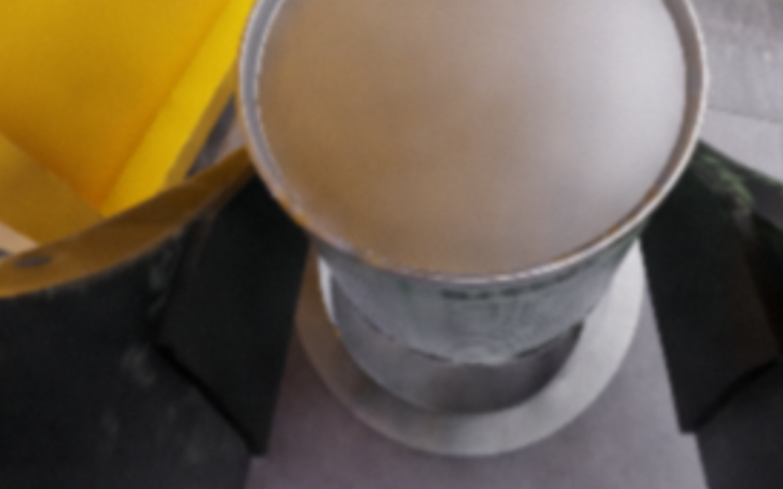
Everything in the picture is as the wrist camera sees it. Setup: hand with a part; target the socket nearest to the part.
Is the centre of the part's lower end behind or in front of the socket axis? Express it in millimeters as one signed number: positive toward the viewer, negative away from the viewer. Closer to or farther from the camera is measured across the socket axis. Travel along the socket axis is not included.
-4.3
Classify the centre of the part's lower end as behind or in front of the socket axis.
Behind
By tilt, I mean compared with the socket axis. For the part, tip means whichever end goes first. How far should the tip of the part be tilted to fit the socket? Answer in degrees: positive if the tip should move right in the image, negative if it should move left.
-6°
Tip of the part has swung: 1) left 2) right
2
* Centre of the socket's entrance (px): (469, 241)
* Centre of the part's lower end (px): (475, 198)
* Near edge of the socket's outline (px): (423, 407)
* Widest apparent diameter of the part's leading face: 301 px
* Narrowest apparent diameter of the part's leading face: 296 px
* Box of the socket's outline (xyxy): [319, 106, 614, 414]
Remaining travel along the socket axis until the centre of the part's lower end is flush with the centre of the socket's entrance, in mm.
Unclear when looking along the axis: probably 12 to 31 mm. A look from the side would help.
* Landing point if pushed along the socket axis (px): (469, 222)
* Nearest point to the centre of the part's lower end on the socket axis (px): (476, 219)
